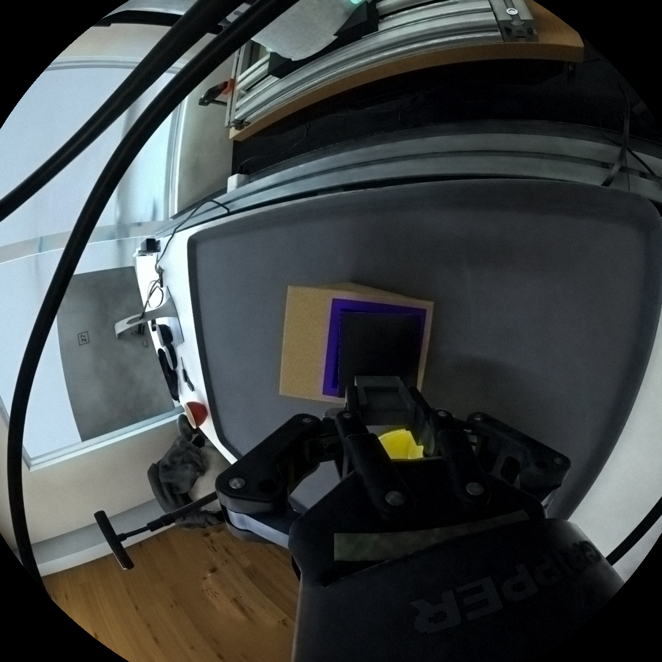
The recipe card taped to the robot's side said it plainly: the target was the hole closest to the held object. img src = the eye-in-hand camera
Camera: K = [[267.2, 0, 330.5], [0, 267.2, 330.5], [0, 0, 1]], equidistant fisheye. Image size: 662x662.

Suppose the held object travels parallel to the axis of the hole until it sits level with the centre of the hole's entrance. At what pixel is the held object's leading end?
[377, 351]
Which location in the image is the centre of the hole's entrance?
[374, 353]
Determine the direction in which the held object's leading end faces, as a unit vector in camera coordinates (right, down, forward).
[0.03, -0.16, 0.99]
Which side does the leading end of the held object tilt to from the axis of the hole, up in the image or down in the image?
up
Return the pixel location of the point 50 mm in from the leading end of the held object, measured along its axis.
[392, 377]
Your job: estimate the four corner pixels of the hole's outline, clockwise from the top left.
[340, 308], [417, 317], [405, 395], [331, 388]
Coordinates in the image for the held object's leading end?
[379, 355]
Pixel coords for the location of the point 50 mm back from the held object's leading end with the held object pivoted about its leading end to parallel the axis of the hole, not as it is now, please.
[387, 372]
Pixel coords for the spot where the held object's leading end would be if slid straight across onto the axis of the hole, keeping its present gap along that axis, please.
[375, 356]
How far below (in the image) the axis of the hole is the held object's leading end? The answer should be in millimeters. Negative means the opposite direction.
-1
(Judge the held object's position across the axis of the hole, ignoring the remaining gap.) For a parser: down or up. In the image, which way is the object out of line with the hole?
up
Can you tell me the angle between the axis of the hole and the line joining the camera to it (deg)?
11.2°
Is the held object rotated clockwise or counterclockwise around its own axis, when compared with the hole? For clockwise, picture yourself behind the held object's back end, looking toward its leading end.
counterclockwise
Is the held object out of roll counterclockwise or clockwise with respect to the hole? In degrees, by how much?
counterclockwise, 4.7°
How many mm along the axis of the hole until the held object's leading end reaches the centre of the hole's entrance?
Can't tell exactly when looking along the axis: probably 4 to 26 mm. A look from the side would settle it.
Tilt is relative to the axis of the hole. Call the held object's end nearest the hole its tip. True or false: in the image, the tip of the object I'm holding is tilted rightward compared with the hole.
False
